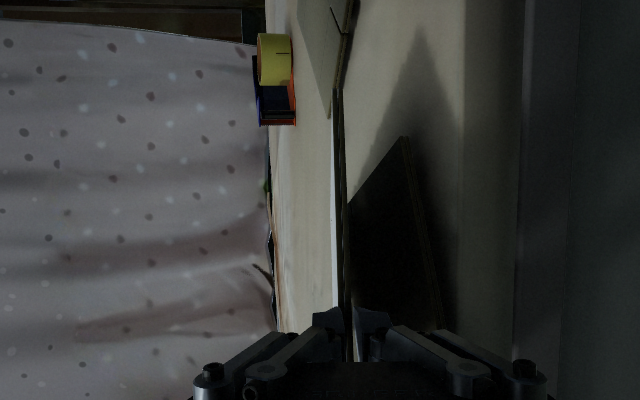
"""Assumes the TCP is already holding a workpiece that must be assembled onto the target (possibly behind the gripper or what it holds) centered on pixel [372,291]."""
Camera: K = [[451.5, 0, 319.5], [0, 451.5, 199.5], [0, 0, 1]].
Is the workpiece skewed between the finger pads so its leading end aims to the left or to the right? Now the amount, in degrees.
90 degrees right
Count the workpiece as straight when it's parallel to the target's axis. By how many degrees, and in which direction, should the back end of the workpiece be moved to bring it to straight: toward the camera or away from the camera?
12°, toward the camera
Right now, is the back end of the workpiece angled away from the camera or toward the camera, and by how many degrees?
Away from the camera, 12 degrees
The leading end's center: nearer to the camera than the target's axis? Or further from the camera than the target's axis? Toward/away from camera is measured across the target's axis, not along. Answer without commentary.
nearer
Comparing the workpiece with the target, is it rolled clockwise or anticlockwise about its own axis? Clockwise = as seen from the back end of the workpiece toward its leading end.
anticlockwise
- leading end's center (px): (343, 274)
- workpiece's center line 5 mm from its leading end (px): (336, 274)
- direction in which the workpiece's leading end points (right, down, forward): [1.00, -0.02, -0.01]
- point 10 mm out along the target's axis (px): (360, 292)
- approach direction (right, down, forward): [0.98, -0.05, 0.21]
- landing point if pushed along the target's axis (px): (384, 270)
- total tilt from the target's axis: 13 degrees
